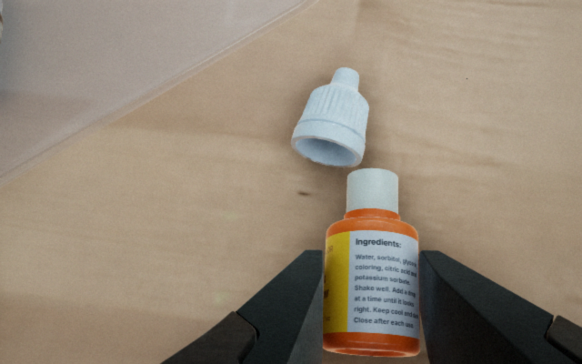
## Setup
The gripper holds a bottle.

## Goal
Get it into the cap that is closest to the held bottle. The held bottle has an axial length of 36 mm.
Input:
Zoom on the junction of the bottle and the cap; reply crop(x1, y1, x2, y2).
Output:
crop(250, 94, 520, 364)
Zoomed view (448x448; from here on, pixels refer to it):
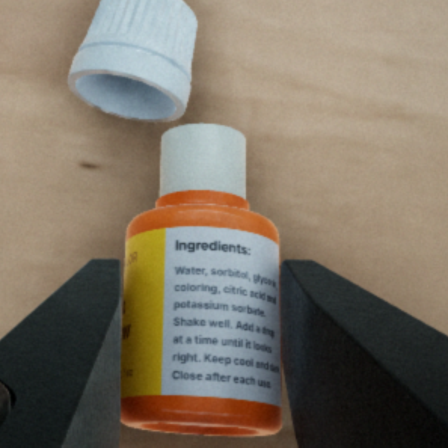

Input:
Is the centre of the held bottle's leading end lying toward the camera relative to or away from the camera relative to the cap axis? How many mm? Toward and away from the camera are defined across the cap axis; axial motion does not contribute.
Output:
toward, 7.3 mm

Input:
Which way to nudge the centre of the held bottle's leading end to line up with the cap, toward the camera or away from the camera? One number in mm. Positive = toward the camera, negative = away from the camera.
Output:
-7.3

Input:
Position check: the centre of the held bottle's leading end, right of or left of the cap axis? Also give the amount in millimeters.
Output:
right, 11.5 mm

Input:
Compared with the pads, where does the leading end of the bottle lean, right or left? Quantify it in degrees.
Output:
right, 3°

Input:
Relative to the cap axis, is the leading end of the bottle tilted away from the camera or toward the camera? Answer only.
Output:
away

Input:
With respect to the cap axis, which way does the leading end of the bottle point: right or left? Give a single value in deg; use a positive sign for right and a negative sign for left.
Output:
-12

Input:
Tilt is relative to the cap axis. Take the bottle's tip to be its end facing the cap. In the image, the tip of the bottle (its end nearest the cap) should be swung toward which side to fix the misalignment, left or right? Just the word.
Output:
right
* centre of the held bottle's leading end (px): [202, 139]
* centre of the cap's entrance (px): [125, 97]
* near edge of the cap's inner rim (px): [128, 77]
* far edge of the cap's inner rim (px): [122, 115]
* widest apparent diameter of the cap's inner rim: 103 px
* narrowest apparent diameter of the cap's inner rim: 37 px
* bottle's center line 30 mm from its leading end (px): [199, 376]
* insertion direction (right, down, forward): [0.27, -0.92, 0.30]
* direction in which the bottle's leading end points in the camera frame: [0.07, -0.93, 0.36]
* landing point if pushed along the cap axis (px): [213, 99]
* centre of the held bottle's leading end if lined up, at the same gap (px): [114, 135]
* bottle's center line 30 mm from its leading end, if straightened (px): [146, 368]
